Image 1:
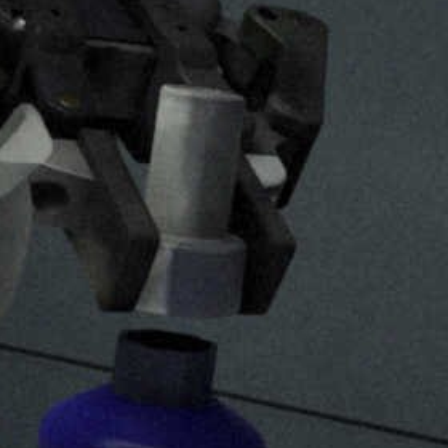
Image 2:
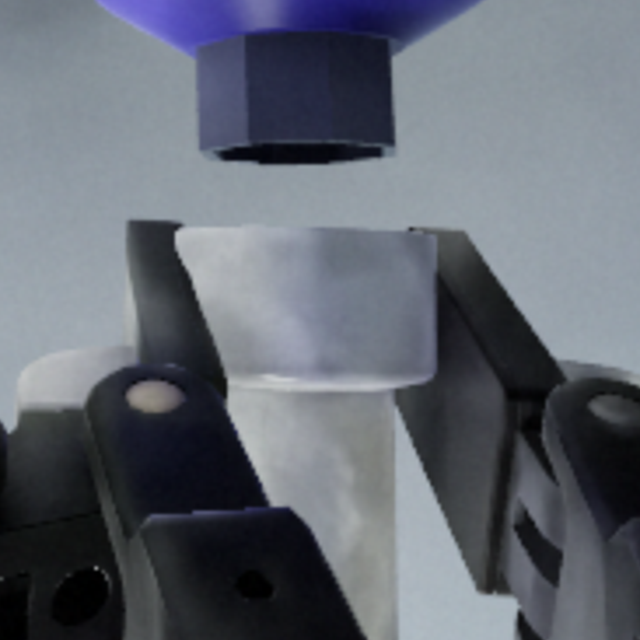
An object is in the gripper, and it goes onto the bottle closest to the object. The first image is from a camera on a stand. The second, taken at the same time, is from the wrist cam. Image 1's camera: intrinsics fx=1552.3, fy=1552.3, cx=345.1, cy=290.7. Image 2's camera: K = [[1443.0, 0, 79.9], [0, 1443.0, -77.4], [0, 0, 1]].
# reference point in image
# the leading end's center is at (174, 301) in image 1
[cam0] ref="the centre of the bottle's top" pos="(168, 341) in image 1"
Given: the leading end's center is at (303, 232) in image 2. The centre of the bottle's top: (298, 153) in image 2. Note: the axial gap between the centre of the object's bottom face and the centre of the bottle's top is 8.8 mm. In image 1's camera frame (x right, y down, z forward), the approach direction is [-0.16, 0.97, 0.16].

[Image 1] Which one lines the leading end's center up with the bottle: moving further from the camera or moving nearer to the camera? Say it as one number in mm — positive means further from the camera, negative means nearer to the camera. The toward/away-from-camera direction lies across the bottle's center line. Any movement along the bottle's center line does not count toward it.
0
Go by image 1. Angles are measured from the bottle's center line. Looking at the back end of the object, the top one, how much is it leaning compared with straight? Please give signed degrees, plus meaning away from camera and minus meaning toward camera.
-2°
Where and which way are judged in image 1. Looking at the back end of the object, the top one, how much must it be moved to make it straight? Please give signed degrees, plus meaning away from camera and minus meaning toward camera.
+2°
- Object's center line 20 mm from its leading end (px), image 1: (187, 212)
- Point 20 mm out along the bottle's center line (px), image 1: (181, 251)
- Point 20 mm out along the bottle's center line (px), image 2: (305, 338)
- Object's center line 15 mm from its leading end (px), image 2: (305, 373)
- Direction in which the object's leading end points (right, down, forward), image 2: [0.02, -0.97, 0.24]
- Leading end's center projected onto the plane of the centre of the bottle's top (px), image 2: (300, 153)
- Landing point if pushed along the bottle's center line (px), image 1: (168, 340)
